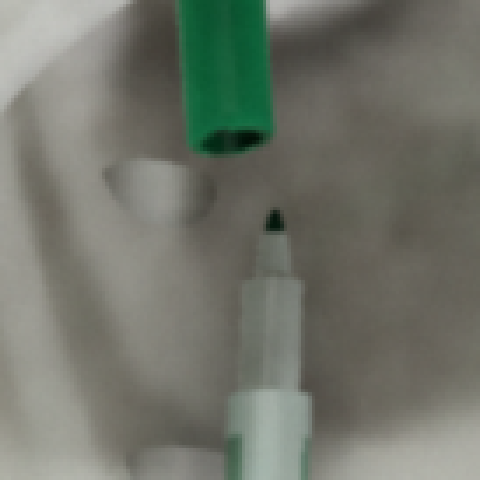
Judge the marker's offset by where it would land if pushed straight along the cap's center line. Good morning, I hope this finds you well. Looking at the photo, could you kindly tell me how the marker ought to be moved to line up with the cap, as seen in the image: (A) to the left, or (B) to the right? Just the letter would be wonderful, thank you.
A
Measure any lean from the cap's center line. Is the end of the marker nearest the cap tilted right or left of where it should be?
right
